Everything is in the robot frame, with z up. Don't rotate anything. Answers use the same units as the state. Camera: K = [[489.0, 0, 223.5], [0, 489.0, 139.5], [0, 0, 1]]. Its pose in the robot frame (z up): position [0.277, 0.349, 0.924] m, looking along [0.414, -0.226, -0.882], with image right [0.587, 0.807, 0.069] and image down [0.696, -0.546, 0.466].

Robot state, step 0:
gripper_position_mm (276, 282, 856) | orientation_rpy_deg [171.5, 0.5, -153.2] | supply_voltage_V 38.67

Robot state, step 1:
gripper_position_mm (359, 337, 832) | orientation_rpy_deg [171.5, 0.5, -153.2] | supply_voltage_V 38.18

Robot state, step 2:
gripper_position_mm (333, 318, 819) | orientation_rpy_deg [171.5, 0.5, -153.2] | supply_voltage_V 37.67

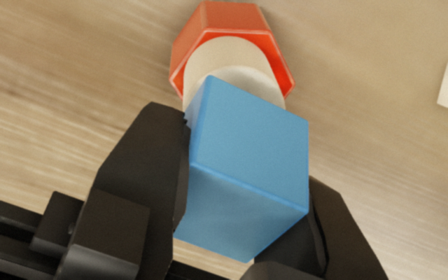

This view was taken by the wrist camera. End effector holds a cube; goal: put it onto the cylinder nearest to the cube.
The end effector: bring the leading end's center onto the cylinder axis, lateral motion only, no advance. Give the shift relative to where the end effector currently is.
(1, 1, 0)
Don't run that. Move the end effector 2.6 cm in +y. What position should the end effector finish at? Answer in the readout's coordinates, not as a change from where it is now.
(333, 344, 819)
